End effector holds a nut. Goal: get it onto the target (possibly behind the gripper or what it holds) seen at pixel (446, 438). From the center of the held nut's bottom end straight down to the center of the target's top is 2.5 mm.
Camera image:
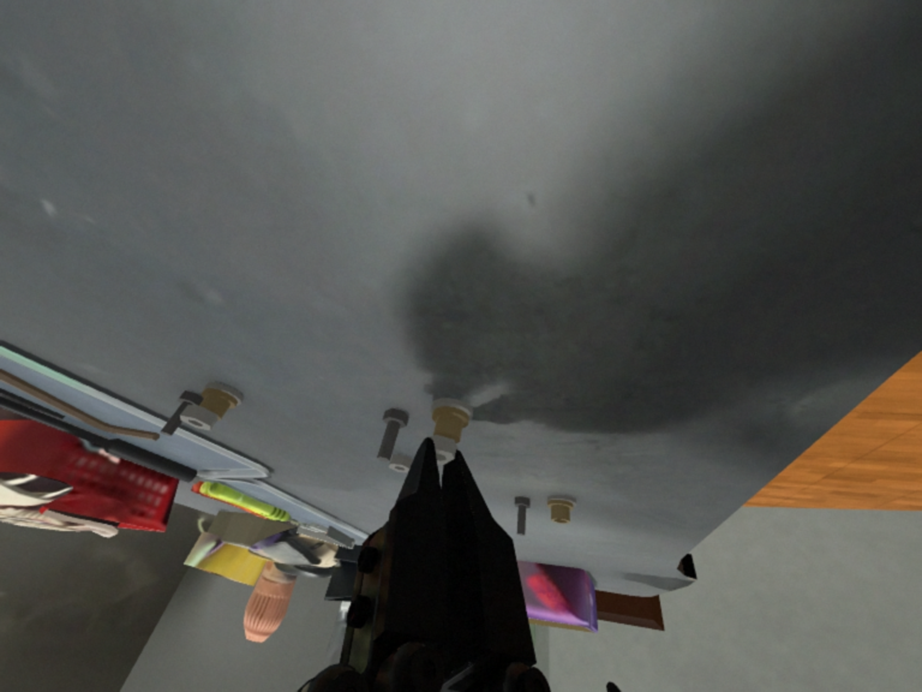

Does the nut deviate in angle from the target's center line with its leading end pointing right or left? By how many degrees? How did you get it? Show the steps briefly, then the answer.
Leading end at [440, 443]
10 mm back along its center line: [435, 471]
If it were straight, that would be at [435, 472]
The difference has a component of 0.2 px right
At about 2.98 px/mm, that's 0.2 / 2.98 = 0.1 mm
Its rear end leans asin(0.1 / 10) = 1° that way, so its leading end points left
So: 1° left
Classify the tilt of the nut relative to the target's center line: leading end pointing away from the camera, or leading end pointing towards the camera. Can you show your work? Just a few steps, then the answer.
Leading end at [440, 443]
10 mm back along its center line: [435, 471]
If it were straight, that would be at [435, 472]
The difference has a component of 0.8 px towards the camera
At about 0.96 px/mm, that's 0.8 / 0.96 = 0.8 mm
Its rear end leans asin(0.8 / 10) = 5° that way, so its leading end points away from the camera
So: away
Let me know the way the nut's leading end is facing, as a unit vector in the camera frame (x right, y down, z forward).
[0.14, -0.72, 0.68]
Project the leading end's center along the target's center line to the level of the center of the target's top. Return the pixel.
[442, 437]
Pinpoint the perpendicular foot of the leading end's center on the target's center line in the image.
[445, 444]
